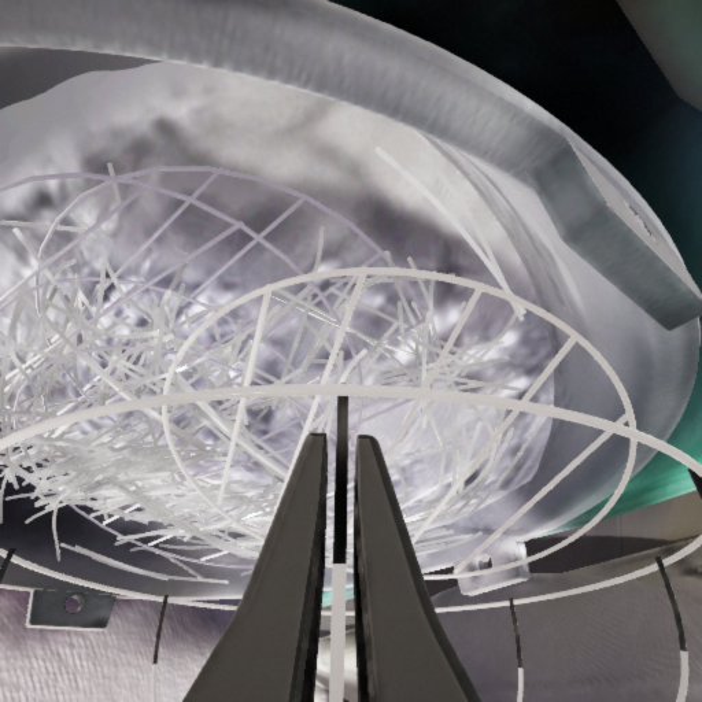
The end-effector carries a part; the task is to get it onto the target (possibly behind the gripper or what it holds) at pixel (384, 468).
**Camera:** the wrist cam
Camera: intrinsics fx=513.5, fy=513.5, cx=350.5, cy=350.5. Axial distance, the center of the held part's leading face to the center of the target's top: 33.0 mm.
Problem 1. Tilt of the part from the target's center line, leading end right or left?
left
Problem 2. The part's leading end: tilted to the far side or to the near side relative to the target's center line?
near side
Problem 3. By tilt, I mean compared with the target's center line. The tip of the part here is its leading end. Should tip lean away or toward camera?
away
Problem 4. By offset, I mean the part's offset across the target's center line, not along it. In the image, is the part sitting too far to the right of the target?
No
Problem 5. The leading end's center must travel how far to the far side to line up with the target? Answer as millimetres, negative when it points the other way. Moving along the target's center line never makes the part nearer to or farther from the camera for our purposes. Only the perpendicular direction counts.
-12.6
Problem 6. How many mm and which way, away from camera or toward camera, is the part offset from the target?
12.6 mm away from the camera.
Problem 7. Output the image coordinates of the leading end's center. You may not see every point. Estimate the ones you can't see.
(335, 553)
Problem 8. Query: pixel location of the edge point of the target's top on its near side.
(417, 272)
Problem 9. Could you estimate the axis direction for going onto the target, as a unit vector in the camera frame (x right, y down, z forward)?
[0.13, -0.65, 0.75]
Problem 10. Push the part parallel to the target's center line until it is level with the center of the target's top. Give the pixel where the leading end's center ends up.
(347, 481)
